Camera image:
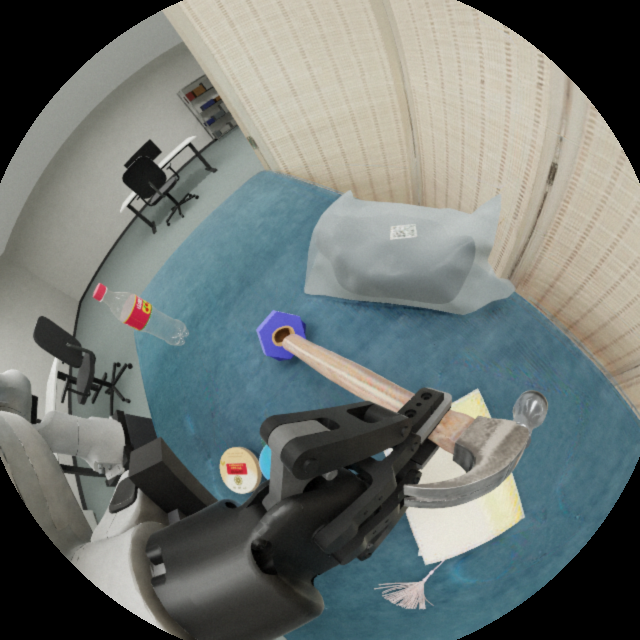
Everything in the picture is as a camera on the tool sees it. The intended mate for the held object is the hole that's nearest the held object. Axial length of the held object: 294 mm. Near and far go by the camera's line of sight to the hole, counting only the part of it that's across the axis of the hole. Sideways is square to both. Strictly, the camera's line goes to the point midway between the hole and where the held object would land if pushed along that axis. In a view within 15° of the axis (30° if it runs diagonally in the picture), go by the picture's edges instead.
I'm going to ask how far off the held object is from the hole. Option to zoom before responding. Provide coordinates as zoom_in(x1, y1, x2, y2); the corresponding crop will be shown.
zoom_in(240, 290, 340, 390)
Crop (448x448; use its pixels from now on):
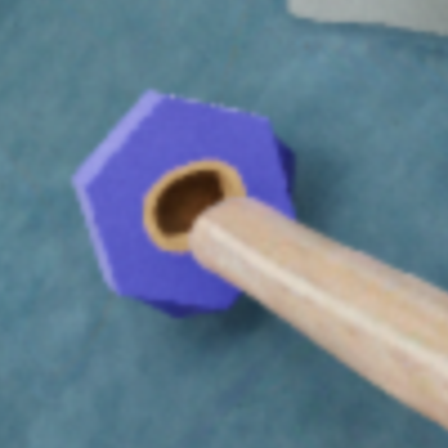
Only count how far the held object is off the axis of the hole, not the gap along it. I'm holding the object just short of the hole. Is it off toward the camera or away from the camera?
It's off away from the camera.
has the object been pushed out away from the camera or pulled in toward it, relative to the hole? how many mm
pushed out away from the camera, 6 mm
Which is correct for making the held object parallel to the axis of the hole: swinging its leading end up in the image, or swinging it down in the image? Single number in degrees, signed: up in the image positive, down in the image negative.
-0.6
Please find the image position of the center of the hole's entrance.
(195, 206)
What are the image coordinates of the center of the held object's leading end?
(228, 232)
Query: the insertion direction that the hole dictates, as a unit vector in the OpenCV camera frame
[-0.48, -0.13, 0.87]
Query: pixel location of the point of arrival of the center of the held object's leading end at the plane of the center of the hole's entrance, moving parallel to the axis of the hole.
(207, 220)
